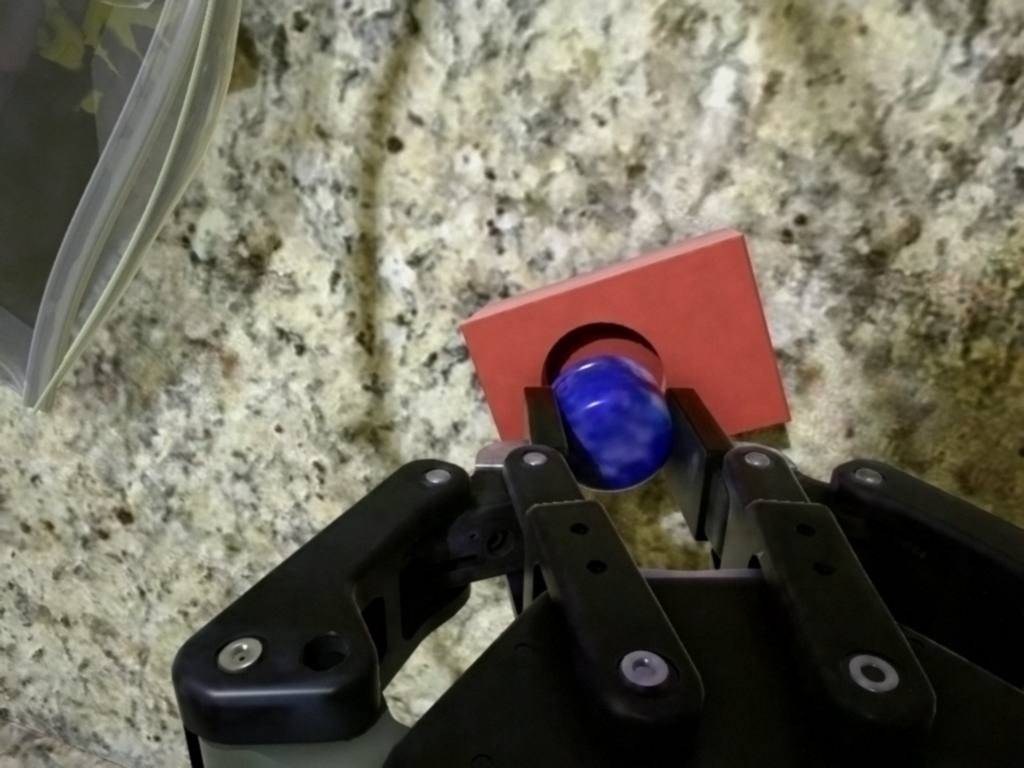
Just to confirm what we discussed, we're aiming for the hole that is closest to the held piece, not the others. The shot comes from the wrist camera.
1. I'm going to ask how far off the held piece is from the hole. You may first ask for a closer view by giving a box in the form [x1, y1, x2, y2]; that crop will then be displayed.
[520, 280, 750, 510]
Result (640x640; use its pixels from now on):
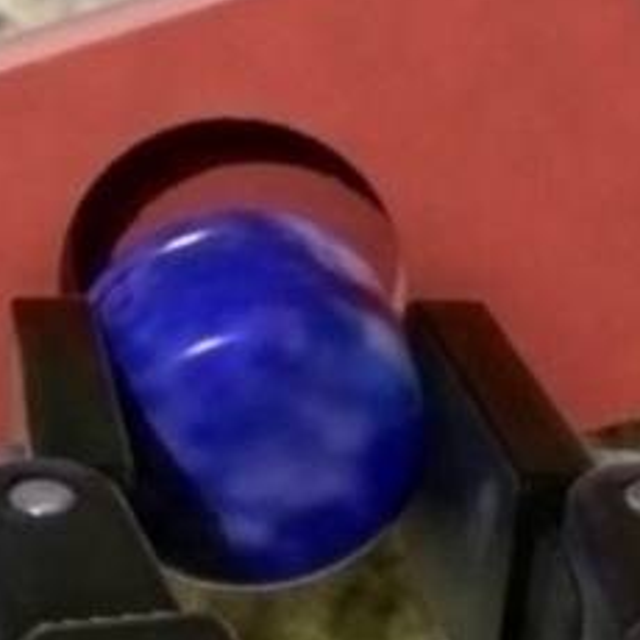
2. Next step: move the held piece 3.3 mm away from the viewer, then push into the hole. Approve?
No. That move goes the wrong way. Tilt the held piece's tail end 12.2 degrees to the left and 14.0 degrees toward the viewer, pivoting on its leading end. Move the held piece 3.3 mm toward the viewer. Then guide it straight in.
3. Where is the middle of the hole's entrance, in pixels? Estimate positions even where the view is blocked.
(229, 287)
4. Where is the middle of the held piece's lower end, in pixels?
(231, 350)
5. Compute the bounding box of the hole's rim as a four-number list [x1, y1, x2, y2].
[59, 118, 404, 447]
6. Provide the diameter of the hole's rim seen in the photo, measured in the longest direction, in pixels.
346
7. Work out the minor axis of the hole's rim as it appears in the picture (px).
328
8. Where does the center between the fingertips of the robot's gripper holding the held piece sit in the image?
(234, 393)
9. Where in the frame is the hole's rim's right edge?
(403, 312)
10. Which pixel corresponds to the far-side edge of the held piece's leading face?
(203, 480)
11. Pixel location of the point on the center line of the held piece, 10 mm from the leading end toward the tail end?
(246, 410)
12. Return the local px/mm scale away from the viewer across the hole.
9.7
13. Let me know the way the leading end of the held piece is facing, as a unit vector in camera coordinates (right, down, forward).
[-0.02, -0.51, 0.86]
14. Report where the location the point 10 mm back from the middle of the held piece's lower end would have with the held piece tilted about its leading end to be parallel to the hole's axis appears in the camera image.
(226, 384)
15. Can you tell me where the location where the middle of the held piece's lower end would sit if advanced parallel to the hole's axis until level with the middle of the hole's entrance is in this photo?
(235, 320)
